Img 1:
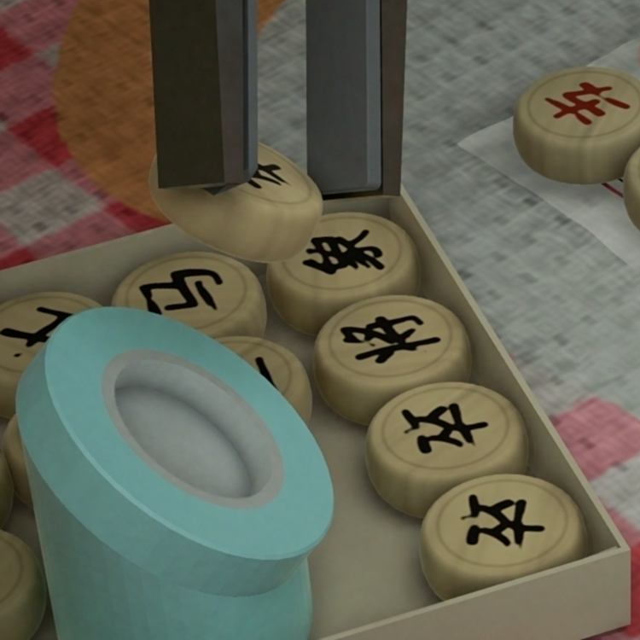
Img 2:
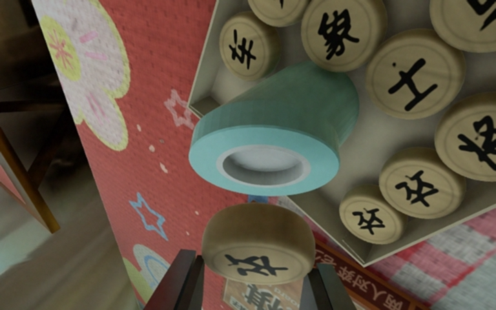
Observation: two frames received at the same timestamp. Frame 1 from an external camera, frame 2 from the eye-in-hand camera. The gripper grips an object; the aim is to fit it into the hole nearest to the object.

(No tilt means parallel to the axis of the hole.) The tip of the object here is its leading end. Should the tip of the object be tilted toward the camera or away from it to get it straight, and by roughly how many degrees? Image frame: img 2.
Toward the camera, 12.9°
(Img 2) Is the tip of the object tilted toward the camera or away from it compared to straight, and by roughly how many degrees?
Away from the camera, 12.9°
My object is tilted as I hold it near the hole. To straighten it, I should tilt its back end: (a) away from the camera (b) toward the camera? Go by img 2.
a
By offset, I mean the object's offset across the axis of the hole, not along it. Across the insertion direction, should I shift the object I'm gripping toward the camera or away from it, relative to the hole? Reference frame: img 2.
I should shift it away from the camera.
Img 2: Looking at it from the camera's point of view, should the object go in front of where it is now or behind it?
behind
